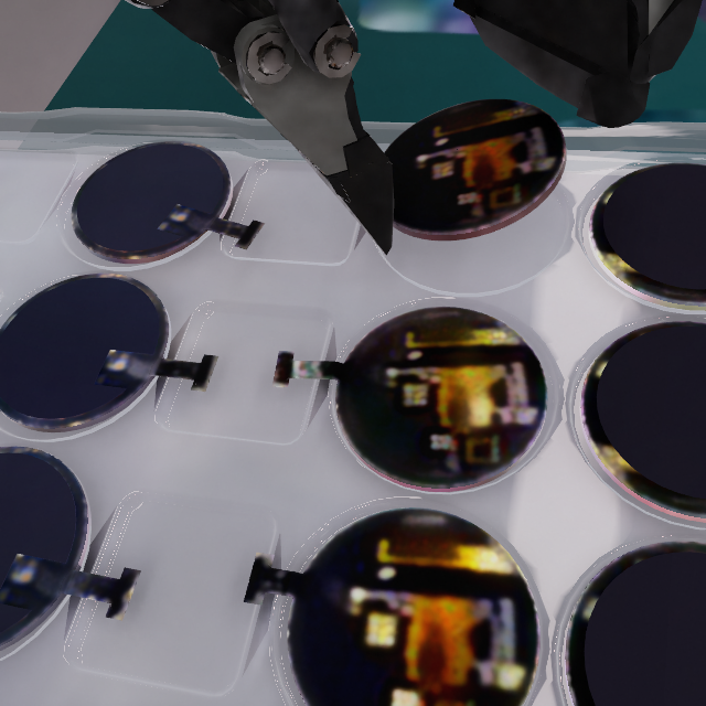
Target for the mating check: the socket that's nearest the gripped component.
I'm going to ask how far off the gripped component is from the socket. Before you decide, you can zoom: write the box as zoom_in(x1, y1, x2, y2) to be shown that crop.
zoom_in(260, 40, 620, 400)
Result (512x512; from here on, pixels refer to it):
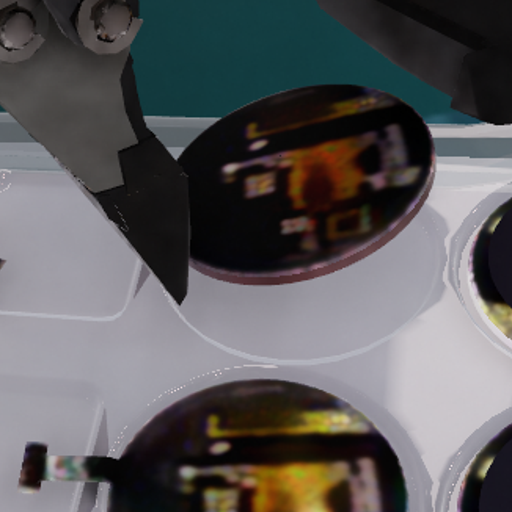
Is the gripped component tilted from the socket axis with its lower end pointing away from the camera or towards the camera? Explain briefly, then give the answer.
Lower end at [295, 187]
10 mm back along its center line: [282, 139]
If it were straight, that would be at [294, 139]
The difference has a component of 1.5 px away from the camera
At about 4.19 px/mm, that's 1.5 / 4.19 = 0.4 mm
Its upper end leans asin(0.4 / 10) = 2° that way, so its lower end points towards the camera
=> Towards
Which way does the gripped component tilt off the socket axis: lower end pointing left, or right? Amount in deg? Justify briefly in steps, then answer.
Lower end at [295, 187]
10 mm back along its center line: [282, 139]
If it were straight, that would be at [294, 139]
The difference has a component of 12.7 px left
At about 6.34 px/mm, that's 12.7 / 6.34 = 2.0 mm
Its upper end leans asin(2.0 / 10) = 12° that way, so its lower end points right
=> Right, 12 degrees
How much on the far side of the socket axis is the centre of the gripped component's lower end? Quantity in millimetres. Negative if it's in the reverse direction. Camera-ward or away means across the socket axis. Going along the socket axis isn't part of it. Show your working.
Lower end at [295, 187], socket at [297, 251]
Gap along the axis ≈ 14.9 mm
Pushed straight in, it lands at [295, 250]
Its miss has a component of 1.2 px away from the camera
Scale that way ≈ 4.08 px/mm
Offset = 1.2 / 4.08 = 0.3 mm
=> 0.3
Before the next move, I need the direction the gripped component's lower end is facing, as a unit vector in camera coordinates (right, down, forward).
[0.32, 0.58, 0.75]
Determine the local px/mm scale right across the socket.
5.7
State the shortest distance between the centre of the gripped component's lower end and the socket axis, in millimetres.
0.5 mm
